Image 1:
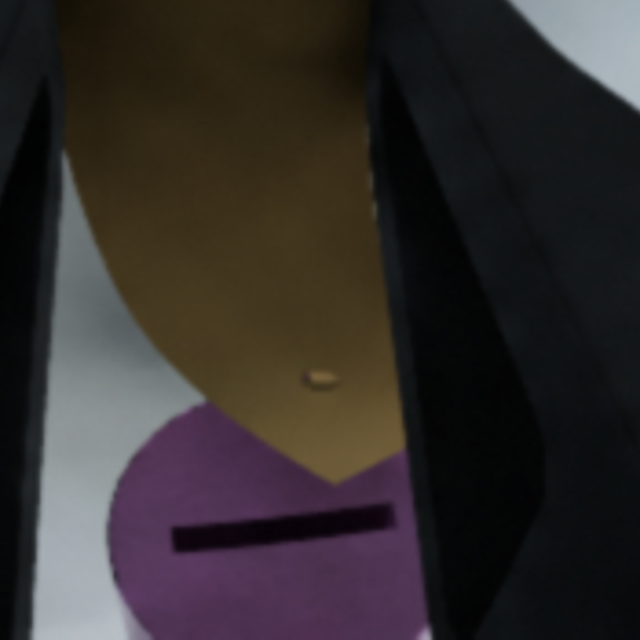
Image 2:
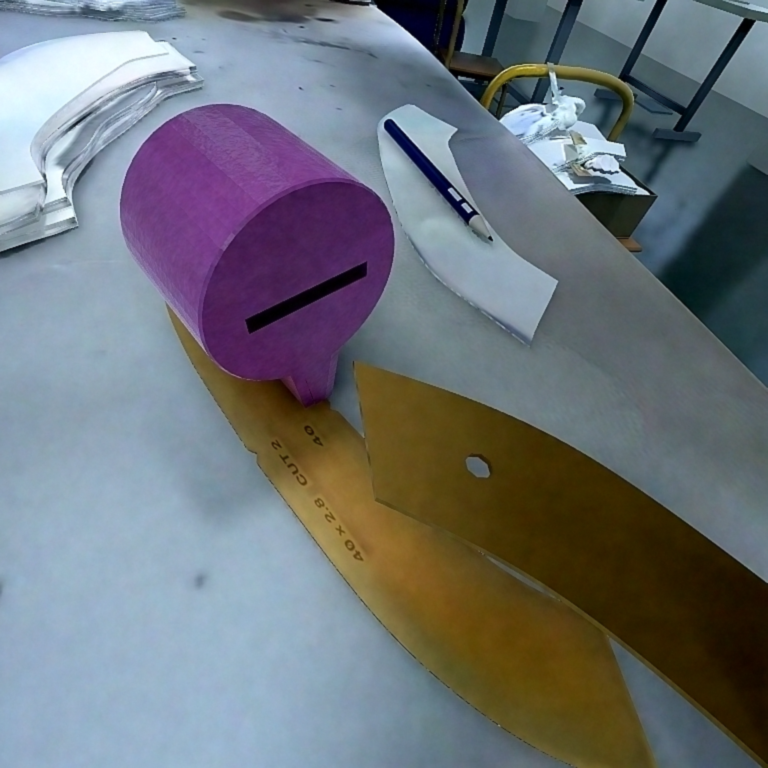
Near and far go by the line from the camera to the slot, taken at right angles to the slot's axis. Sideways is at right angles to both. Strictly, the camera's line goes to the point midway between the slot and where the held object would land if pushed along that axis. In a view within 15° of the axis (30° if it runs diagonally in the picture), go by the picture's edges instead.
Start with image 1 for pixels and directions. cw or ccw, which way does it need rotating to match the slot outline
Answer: ccw

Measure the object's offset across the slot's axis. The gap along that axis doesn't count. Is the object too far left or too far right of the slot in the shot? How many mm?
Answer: Right, 6.0 mm

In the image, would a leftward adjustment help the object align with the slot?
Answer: Yes
